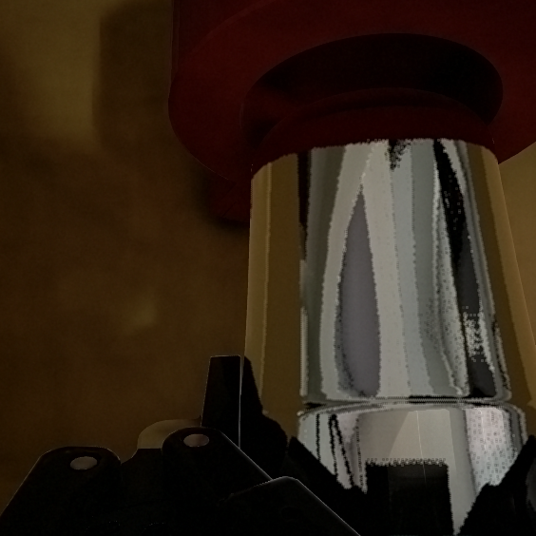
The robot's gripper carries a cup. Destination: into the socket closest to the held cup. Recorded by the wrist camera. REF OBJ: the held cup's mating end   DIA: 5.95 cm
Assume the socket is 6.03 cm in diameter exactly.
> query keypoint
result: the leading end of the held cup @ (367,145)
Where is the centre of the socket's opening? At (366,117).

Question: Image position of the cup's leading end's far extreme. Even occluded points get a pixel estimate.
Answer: (370,192)
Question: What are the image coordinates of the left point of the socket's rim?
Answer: (241,132)
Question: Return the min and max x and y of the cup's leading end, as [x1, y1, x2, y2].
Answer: [260, 82, 480, 193]
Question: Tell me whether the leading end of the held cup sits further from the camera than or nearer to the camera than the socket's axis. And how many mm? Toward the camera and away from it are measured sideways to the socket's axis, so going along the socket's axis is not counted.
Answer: Further, 10.2 mm
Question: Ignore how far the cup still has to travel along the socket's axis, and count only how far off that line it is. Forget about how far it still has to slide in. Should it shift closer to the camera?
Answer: Yes
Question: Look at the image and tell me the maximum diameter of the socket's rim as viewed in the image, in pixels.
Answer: 265 px
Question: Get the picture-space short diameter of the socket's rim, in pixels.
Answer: 139 px
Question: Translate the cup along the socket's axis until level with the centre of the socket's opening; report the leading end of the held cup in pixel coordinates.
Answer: (366,139)
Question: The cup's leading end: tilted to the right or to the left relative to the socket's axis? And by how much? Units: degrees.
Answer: Left, 1 deg
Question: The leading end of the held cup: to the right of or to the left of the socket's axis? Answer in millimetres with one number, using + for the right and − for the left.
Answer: -0.4
